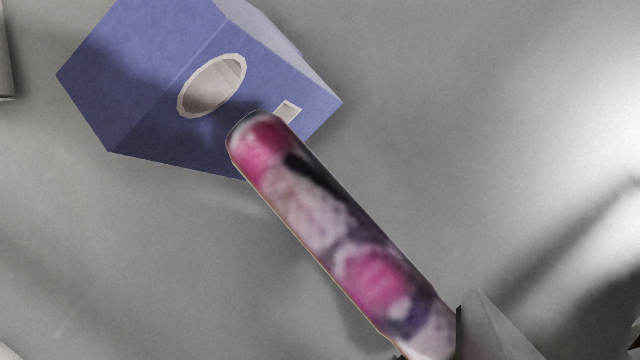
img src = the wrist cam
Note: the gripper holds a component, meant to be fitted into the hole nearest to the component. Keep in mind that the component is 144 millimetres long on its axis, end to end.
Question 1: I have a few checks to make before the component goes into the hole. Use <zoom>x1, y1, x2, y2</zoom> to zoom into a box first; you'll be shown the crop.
<zoom>90, 0, 430, 340</zoom>
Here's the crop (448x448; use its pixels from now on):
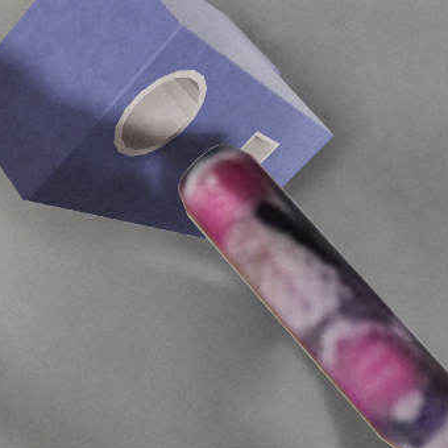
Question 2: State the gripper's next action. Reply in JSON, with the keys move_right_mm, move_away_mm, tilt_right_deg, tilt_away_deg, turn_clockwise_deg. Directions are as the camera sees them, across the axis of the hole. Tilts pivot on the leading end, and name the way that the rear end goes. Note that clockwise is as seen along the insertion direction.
{"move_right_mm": 0.1, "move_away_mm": -0.2, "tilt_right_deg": -2, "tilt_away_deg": -7, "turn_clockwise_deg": 0}
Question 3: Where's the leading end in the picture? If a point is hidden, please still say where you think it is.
(204, 167)
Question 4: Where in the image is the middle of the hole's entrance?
(161, 114)
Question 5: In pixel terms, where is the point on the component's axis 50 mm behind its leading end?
(384, 371)
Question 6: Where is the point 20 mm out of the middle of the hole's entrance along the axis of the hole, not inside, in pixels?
(220, 186)
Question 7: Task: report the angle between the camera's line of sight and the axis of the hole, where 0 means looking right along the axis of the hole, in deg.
56°
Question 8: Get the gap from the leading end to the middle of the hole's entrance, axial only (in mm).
14.8 mm
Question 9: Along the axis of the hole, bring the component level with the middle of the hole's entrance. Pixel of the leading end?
(161, 115)
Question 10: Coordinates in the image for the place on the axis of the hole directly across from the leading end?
(204, 166)
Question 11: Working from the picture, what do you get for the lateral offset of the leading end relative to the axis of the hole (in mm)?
0.2 mm
